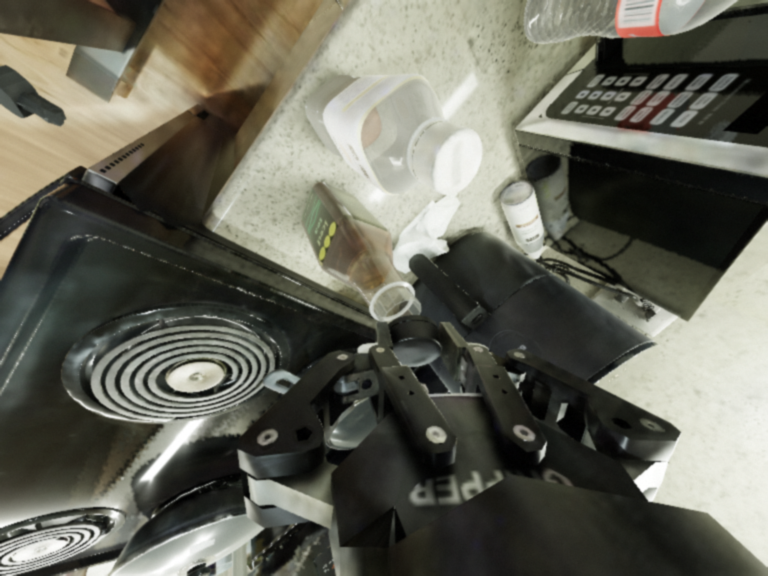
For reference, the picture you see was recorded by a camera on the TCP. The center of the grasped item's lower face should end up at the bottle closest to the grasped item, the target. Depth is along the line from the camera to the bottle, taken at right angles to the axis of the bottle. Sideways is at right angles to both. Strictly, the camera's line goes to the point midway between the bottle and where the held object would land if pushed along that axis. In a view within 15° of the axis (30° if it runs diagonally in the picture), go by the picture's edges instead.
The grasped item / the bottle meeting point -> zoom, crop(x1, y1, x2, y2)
crop(350, 260, 450, 360)
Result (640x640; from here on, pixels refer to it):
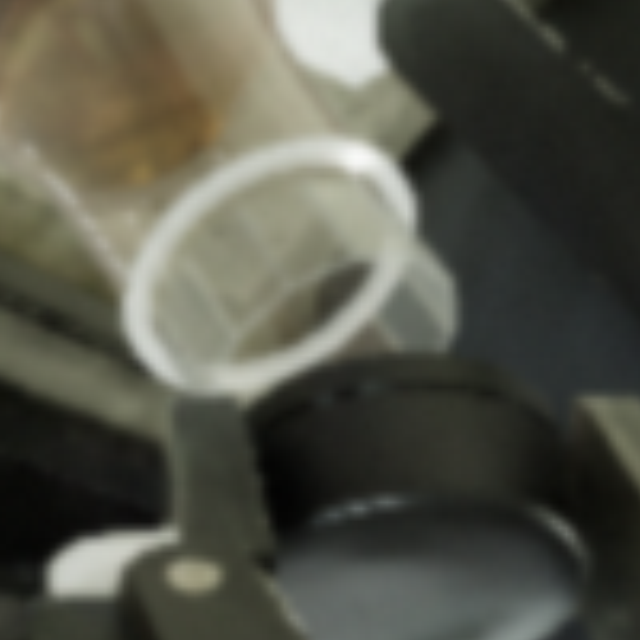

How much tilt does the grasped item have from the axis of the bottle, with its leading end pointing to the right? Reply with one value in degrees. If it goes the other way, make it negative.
21

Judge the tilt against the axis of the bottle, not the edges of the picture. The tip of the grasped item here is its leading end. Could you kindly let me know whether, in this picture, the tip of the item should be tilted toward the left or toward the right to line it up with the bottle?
The tip should be tilted toward the left.

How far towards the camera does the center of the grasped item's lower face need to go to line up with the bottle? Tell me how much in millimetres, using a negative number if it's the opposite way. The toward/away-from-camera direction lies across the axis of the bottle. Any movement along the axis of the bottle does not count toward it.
2.1

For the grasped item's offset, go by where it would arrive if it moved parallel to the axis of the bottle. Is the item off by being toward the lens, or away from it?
Away from the lens, 2.1 mm.

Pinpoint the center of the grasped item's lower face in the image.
(386, 457)

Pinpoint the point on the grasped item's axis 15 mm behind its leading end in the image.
(405, 575)

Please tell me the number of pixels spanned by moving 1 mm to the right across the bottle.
8.7

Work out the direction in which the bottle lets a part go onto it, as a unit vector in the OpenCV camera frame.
[-0.41, -0.59, 0.69]

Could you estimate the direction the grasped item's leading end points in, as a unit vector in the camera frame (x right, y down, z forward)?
[-0.05, -0.70, 0.71]

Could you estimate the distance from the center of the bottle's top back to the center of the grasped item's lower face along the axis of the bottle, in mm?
13.1 mm

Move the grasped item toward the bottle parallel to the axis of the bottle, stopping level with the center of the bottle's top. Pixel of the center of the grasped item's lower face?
(331, 376)

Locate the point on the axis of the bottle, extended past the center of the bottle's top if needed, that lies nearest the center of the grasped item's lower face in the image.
(390, 441)
